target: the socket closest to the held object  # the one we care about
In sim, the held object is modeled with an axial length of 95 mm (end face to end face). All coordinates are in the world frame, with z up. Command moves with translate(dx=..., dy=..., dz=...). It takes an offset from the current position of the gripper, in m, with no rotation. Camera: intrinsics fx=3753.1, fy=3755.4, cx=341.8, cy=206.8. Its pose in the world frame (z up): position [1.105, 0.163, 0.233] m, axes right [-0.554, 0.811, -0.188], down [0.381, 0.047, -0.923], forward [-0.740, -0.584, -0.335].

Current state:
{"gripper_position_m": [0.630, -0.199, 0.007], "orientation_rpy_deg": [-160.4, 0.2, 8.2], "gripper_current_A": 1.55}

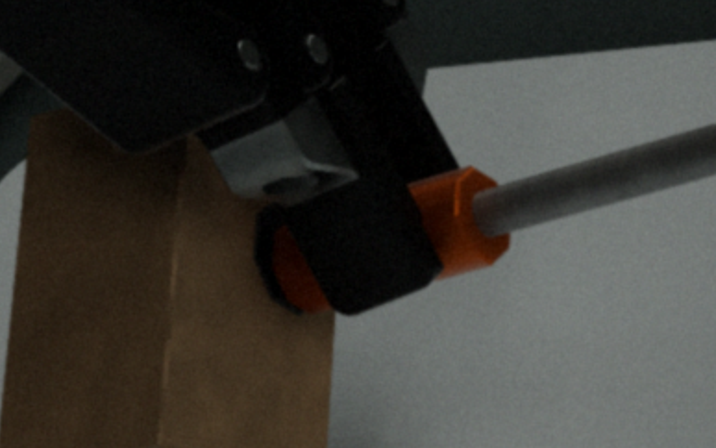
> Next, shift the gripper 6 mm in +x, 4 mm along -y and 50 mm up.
translate(dx=0.006, dy=-0.004, dz=0.050)
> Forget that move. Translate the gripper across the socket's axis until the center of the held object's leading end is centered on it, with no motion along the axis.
translate(dx=-0.002, dy=-0.001, dz=0.002)
